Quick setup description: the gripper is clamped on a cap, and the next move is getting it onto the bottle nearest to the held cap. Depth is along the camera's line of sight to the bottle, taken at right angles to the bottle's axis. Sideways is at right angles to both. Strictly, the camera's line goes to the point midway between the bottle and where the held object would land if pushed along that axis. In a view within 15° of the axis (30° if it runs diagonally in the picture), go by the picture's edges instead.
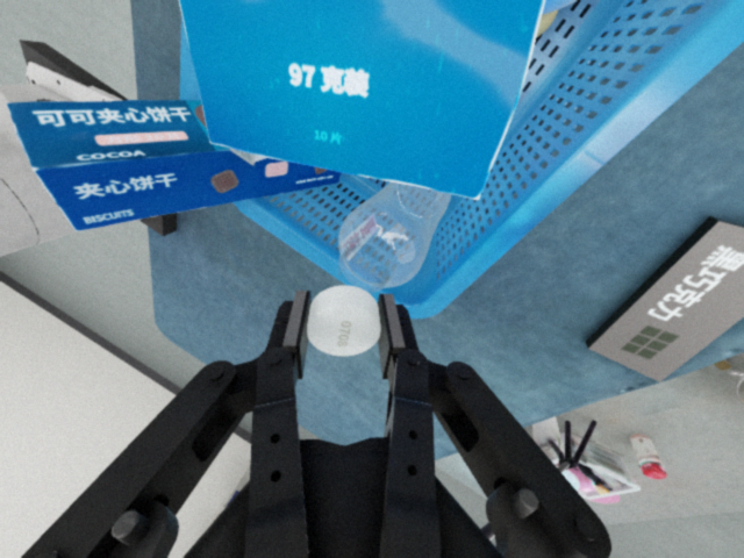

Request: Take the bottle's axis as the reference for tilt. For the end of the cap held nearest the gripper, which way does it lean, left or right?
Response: right
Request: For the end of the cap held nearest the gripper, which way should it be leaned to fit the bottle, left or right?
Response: left
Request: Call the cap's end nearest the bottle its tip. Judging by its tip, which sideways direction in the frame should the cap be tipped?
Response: Right
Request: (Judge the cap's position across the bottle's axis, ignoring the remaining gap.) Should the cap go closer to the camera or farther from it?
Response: Closer
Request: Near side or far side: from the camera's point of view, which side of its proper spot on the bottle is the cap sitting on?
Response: Far side
